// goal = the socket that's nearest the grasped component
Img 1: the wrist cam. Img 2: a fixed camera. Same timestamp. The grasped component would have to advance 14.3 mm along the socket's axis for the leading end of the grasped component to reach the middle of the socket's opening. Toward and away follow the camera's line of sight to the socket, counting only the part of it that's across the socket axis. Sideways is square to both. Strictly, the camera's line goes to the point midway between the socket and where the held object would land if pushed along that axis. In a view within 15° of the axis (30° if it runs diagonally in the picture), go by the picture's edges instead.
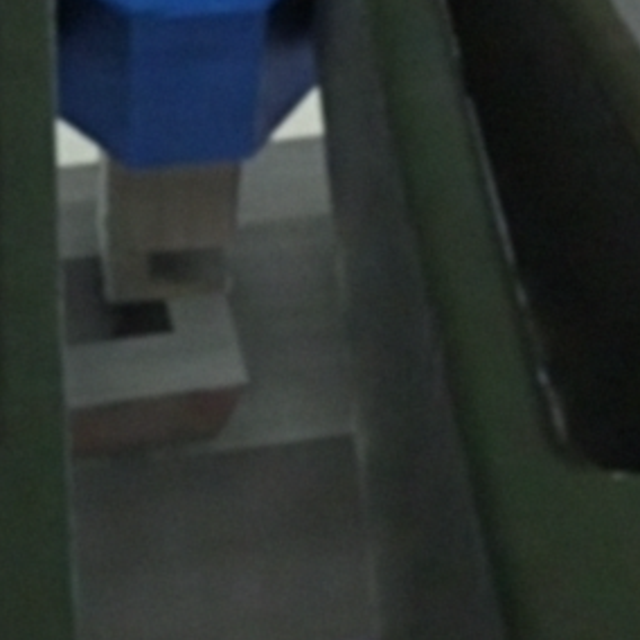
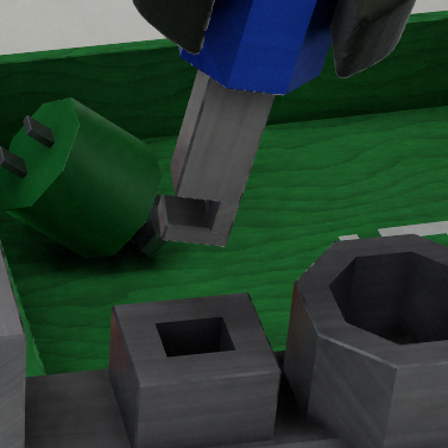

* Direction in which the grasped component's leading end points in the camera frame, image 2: [-0.18, 0.70, 0.69]
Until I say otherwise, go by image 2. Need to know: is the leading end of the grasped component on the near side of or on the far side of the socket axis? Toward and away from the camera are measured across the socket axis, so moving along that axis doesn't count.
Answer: Far side
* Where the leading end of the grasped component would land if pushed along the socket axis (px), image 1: (125, 339)
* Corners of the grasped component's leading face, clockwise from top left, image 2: (156, 209), (220, 216), (225, 248), (161, 241)
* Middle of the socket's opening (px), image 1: (105, 297)
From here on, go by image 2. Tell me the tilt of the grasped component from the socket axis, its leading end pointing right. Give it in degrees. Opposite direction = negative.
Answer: -10
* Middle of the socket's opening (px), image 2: (195, 336)
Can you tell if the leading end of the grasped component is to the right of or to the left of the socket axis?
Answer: Left
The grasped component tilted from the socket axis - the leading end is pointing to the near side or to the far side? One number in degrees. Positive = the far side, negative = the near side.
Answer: 3
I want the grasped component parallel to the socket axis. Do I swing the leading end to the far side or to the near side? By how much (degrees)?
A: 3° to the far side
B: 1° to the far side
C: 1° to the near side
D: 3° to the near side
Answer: D
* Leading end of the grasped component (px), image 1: (163, 259)
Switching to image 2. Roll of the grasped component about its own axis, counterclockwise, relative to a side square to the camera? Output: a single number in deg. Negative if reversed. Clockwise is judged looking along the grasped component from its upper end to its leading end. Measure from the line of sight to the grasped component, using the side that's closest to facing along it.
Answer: 17
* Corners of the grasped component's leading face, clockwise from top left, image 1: (97, 224), (217, 214), (230, 295), (107, 305)
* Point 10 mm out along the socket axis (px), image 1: (129, 241)
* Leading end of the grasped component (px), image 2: (191, 228)
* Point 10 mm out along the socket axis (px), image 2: (200, 272)
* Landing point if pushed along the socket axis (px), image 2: (183, 320)
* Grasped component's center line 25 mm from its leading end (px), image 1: (171, 58)
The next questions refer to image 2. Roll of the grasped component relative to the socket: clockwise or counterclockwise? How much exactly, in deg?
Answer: Clockwise, 7°
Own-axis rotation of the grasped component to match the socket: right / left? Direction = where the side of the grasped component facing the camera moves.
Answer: Right
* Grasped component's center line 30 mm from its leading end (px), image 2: (254, 23)
